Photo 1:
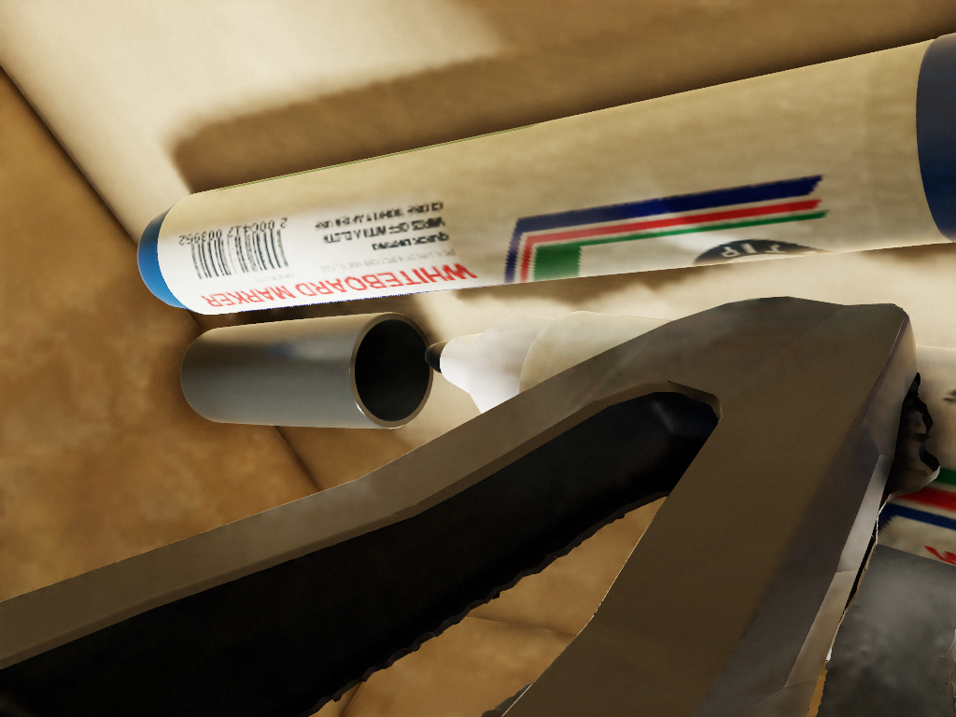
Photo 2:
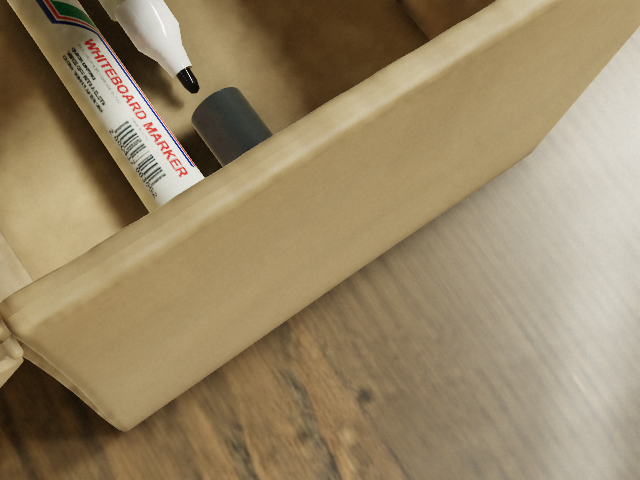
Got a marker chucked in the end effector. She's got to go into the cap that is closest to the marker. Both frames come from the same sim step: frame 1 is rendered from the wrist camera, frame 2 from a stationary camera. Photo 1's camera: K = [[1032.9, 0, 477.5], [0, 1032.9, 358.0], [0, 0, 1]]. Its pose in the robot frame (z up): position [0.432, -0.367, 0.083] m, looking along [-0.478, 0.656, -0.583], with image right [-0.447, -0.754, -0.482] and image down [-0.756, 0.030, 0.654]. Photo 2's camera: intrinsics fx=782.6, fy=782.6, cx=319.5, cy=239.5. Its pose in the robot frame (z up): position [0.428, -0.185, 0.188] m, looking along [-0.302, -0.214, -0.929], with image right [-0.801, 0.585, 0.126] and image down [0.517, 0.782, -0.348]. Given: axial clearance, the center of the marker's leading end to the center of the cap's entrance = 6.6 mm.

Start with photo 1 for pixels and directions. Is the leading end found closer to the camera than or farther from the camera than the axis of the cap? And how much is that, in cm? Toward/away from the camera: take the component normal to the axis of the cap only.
0.0 cm
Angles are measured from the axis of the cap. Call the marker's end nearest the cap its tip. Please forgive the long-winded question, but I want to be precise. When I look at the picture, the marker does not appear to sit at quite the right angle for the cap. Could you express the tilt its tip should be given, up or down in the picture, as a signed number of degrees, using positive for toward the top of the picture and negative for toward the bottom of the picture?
-7.5°
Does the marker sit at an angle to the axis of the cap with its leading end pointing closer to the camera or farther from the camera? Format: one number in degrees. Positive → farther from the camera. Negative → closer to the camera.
12.9
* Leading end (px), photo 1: (430, 354)
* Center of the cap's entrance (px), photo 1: (393, 369)
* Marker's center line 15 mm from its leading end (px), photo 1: (502, 368)
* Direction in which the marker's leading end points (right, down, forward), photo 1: [-0.59, -0.11, 0.80]
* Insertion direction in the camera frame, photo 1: [-0.75, 0.03, 0.66]
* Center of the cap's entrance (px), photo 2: (215, 107)
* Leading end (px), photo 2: (197, 93)
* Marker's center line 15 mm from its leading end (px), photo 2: (163, 44)
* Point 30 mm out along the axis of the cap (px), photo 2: (152, 22)
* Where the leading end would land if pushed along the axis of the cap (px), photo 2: (211, 112)
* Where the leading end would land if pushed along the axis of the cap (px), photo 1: (394, 355)
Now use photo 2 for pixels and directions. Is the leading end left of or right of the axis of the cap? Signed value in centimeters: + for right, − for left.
-0.2
